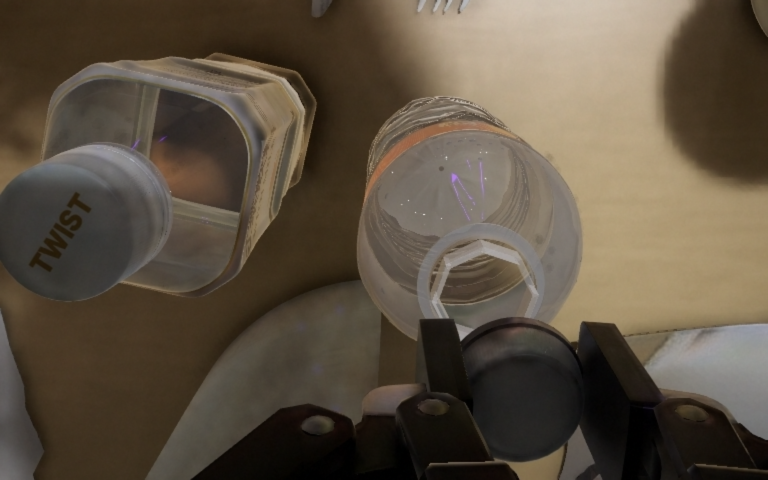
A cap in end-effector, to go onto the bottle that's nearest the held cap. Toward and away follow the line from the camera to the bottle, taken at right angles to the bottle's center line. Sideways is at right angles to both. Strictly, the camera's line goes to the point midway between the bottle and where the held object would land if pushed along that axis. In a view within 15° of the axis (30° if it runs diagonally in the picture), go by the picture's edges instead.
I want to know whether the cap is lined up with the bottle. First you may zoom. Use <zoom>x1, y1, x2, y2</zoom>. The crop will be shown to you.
<zoom>330, 170, 640, 480</zoom>
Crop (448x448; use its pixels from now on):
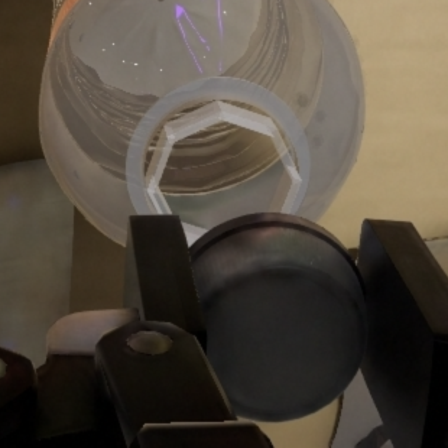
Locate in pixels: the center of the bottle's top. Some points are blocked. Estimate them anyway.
[224, 186]
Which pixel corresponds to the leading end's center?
[264, 305]
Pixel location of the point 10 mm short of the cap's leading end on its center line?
[275, 339]
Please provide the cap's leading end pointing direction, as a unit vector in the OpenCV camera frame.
[-0.01, -0.31, 0.95]
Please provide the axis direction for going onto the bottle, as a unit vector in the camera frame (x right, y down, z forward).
[0.01, -0.24, 0.97]
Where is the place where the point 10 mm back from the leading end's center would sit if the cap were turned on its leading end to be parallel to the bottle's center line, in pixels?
[274, 335]
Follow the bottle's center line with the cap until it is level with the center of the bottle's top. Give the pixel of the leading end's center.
[248, 261]
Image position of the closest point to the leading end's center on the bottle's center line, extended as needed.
[237, 222]
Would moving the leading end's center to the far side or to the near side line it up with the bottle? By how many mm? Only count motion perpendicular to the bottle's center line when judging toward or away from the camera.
14 mm to the near side
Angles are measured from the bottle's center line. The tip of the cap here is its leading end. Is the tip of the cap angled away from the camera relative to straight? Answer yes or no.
no
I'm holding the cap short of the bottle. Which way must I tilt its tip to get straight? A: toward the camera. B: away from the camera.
B
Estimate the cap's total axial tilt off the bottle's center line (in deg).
4
